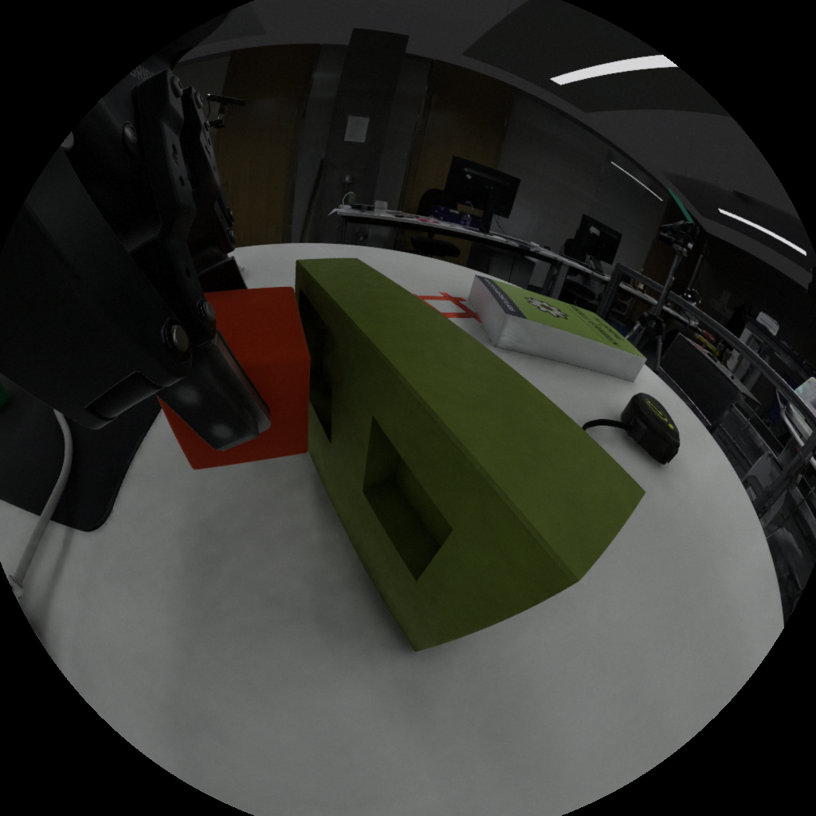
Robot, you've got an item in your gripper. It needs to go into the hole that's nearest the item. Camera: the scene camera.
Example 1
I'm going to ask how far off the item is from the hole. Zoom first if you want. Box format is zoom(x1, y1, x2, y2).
zoom(130, 180, 460, 510)
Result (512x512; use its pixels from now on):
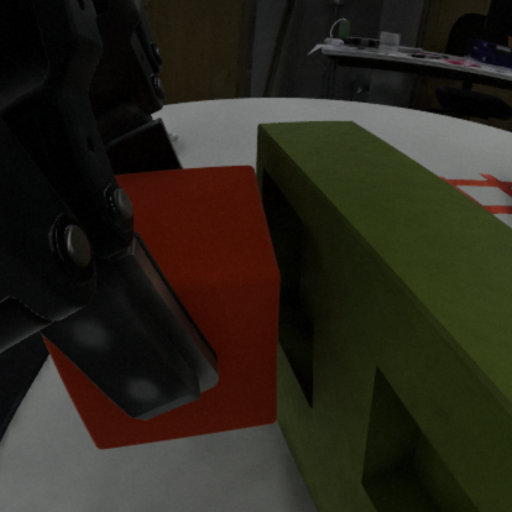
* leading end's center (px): x=262, y=291
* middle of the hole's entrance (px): x=283, y=283
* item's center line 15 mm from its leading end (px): x=205, y=297
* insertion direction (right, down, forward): [0.84, -0.21, 0.49]
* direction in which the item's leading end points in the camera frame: [0.89, -0.13, 0.45]
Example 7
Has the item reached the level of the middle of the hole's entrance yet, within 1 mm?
no
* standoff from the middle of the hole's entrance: 0.75 cm
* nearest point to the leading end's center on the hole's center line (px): x=257, y=287
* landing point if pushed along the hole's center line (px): x=289, y=286
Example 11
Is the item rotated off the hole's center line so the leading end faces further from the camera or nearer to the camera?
nearer
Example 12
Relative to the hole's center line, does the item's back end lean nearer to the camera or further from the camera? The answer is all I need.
further
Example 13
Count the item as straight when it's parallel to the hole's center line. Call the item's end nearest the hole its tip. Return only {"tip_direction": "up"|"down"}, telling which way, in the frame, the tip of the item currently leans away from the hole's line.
{"tip_direction": "down"}
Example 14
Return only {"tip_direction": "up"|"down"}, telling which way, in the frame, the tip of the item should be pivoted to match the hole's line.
{"tip_direction": "up"}
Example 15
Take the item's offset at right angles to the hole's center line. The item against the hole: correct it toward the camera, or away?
away
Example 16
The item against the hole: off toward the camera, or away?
toward the camera
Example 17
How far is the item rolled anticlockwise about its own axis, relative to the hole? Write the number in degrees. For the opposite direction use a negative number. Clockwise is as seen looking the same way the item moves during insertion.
-7
